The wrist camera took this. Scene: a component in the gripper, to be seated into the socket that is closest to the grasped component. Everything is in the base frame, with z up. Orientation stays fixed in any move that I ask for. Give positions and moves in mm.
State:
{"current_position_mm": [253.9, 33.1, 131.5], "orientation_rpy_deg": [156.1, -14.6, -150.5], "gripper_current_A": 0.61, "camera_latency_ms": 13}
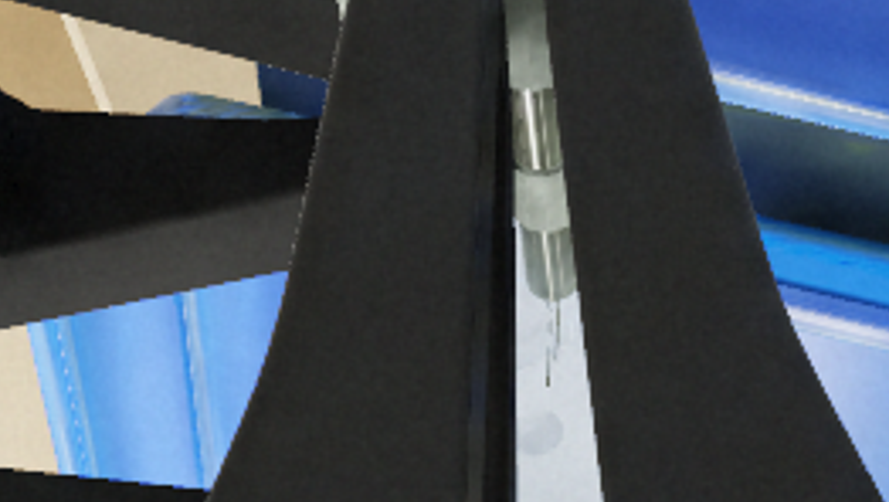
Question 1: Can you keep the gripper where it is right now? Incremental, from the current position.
[0.0, 0.0, 0.0]
